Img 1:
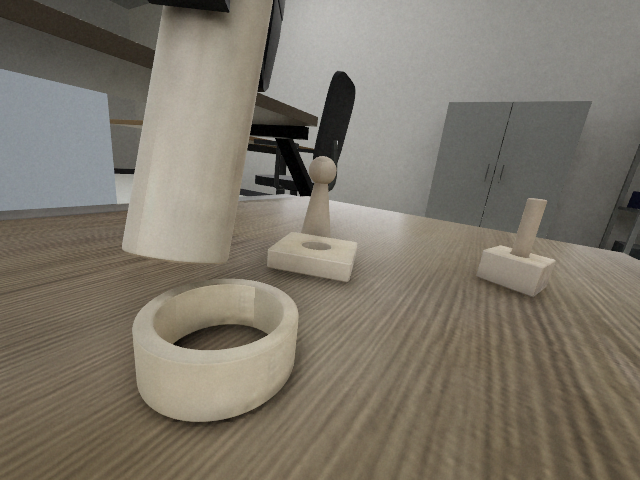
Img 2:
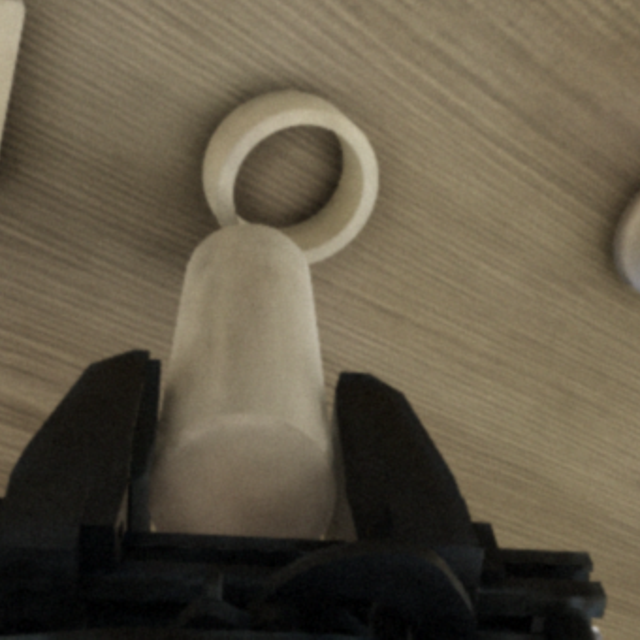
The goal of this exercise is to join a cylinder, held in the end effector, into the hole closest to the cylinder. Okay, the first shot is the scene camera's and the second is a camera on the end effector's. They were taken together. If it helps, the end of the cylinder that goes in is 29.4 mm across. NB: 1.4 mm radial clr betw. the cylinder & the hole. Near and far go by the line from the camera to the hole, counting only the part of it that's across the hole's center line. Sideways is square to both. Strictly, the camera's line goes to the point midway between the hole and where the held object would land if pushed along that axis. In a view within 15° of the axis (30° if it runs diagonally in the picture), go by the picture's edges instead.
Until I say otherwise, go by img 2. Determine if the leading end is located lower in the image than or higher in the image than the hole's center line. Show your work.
Leading end at (248, 280), hole at (299, 190)
Gap along the axis ≈ 8.5 mm
Pushed straight in, it lands at (239, 265)
Its miss has a component of 66.3 px toward the bottom of the picture
Scale that way ≈ 3.76 px/mm
Offset = 66.3 / 3.76 = 17.6 mm
Final answer: Lower
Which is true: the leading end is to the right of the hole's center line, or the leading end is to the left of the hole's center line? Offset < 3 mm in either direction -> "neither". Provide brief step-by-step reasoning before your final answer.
Leading end at (248, 280), hole at (299, 190)
Gap along the axis ≈ 8.5 mm
Pushed straight in, it lands at (239, 265)
Its miss has a component of 63.3 px left
Scale that way ≈ 4.02 px/mm
Offset = 63.3 / 4.02 = 15.7 mm
Final answer: Left
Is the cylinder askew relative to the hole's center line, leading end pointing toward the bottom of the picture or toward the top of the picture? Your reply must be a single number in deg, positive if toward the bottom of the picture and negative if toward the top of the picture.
5
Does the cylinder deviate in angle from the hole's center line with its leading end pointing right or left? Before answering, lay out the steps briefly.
Leading end at (248, 280)
50 mm back along its center line: (245, 378)
If it were straight, that would be at (312, 391)
The difference has a component of 64.3 px left
At about 5.09 px/mm, that's 64.3 / 5.09 = 12.6 mm
Its rear end leans asin(12.6 / 50) = 15° that way, so its leading end points right
Final answer: Right
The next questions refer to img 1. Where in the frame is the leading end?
(178, 256)
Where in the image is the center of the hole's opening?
(223, 309)
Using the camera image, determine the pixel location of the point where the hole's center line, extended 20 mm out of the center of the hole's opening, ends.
(224, 238)
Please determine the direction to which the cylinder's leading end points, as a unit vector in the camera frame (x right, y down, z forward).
[-0.17, 0.99, 0.01]
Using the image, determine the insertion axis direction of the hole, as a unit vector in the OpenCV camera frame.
[-0.11, 0.96, 0.27]
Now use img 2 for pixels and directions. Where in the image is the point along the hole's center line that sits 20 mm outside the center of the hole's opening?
(326, 222)
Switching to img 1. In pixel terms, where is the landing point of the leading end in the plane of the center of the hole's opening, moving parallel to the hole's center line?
(179, 280)
